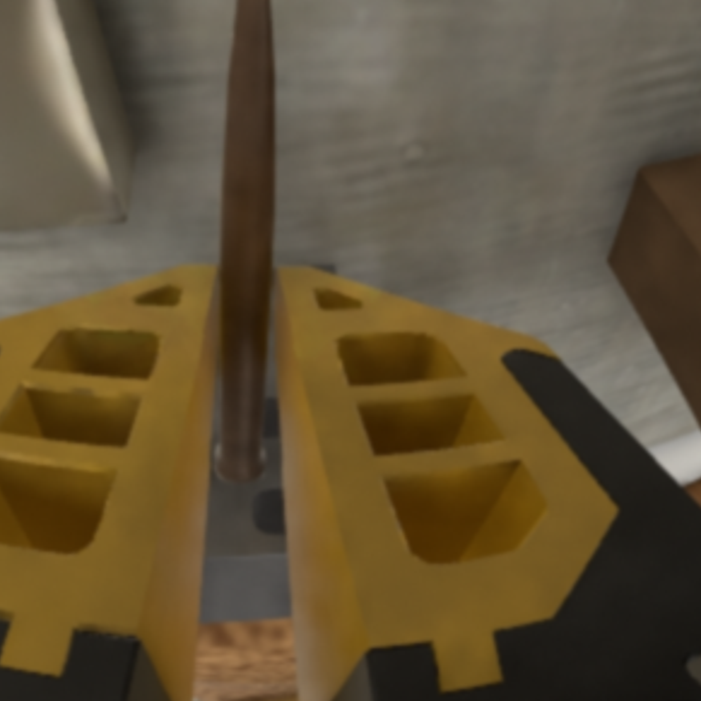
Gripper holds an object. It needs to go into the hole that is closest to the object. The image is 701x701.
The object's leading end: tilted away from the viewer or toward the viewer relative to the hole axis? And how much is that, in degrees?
Toward, 9 degrees
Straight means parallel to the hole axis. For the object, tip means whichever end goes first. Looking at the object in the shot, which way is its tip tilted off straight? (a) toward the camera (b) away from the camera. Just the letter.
a
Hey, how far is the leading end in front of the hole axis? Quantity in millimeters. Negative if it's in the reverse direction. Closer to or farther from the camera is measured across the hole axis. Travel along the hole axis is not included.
0
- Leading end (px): (240, 467)
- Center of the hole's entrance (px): (279, 511)
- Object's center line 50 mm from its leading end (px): (246, 236)
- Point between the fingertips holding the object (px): (243, 292)
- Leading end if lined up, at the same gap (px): (285, 467)
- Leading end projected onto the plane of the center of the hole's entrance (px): (239, 511)
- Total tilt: 9 degrees
